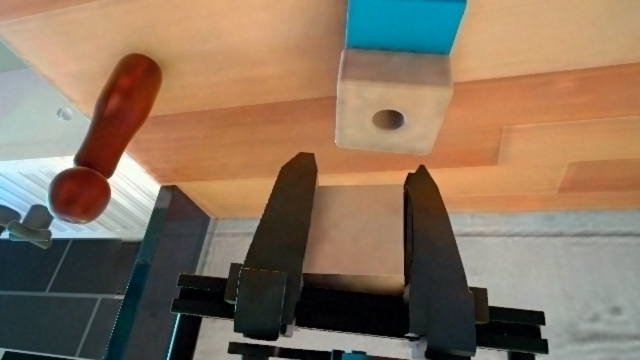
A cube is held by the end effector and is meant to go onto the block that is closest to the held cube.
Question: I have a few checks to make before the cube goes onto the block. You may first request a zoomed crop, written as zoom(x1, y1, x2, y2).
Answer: zoom(280, 0, 620, 340)
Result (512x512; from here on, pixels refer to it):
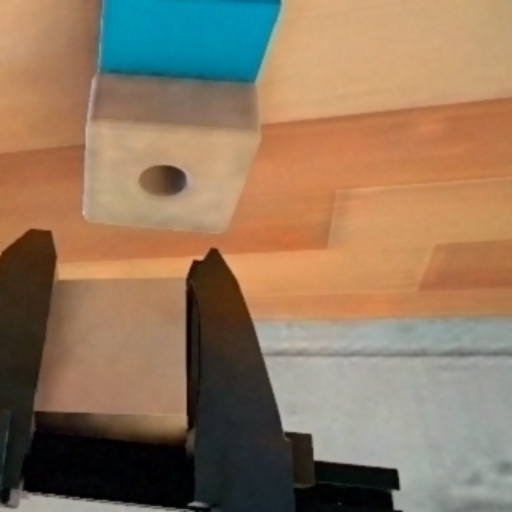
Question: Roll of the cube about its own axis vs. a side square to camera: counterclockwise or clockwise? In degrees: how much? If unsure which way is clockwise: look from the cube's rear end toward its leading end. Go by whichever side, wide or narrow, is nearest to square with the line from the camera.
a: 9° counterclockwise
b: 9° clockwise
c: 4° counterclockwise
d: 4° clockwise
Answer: a
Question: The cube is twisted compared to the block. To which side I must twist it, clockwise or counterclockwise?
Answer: Clockwise
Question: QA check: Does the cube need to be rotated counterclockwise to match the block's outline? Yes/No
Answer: No
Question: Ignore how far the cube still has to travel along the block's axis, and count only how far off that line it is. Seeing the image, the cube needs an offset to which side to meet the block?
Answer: The right
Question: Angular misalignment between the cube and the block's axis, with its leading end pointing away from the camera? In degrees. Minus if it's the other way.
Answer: 4
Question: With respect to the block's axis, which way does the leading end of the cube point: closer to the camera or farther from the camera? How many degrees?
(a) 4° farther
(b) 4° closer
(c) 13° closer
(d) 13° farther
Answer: a
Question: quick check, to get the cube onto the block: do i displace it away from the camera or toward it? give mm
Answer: toward the camera, 27.6 mm
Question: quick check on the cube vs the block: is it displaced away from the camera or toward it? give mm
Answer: away from the camera, 27.6 mm
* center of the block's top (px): x=163, y=185
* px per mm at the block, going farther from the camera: 3.5
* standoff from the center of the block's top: 14.1 mm
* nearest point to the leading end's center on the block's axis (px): x=160, y=246
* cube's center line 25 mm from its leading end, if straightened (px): x=109, y=429
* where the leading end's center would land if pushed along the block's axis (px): x=122, y=262
